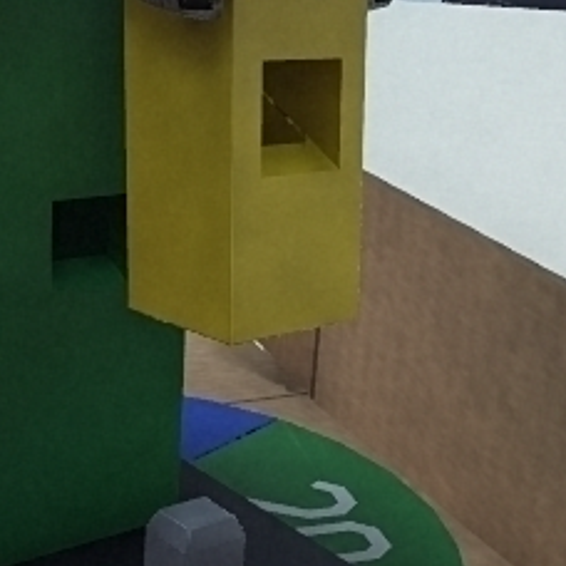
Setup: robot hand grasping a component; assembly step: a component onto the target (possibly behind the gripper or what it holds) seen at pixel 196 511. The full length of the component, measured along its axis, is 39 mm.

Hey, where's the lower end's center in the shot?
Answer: (245,314)
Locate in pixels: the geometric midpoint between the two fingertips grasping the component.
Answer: (272,11)
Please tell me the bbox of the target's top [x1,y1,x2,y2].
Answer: [150, 491, 242, 532]
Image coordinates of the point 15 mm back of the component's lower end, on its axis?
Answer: (246,143)
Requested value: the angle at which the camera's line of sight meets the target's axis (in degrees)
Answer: 63.1
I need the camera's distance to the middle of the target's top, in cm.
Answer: 14.1 cm
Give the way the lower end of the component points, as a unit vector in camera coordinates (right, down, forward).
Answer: [-0.08, 0.96, 0.28]
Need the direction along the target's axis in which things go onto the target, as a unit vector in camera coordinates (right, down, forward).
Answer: [-0.14, 0.94, 0.32]
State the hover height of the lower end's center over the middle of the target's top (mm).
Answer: 19.3
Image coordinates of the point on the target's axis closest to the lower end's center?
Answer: (206,311)
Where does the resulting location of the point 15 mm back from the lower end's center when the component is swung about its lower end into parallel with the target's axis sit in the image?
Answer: (254,146)
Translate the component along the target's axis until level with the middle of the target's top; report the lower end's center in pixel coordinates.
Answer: (233,512)
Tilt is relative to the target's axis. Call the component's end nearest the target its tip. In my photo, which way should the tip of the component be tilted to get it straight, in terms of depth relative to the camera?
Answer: Away from the camera
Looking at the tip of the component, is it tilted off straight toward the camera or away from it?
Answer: Toward
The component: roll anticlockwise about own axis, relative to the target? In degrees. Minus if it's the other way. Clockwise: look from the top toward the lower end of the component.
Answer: 2.9
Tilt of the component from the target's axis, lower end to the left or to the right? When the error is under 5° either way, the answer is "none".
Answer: none
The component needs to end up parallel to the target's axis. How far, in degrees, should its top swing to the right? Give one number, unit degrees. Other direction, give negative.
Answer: 2.6
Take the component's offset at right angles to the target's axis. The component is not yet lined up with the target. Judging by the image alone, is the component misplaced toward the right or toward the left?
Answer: Toward the right
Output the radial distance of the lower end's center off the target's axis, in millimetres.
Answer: 3.2
